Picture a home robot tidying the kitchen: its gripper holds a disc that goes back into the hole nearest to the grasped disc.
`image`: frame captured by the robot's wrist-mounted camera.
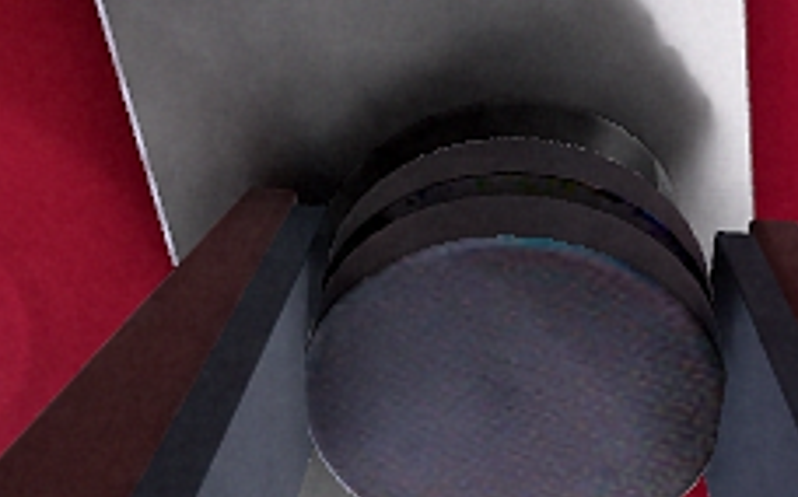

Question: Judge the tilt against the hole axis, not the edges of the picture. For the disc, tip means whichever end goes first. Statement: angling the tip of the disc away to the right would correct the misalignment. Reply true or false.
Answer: false
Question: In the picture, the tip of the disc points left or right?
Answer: right
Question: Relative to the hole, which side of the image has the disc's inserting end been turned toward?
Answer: Right
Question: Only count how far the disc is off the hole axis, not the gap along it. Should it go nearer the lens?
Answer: No
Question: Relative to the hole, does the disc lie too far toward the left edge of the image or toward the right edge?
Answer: It lies too far toward the right edge.
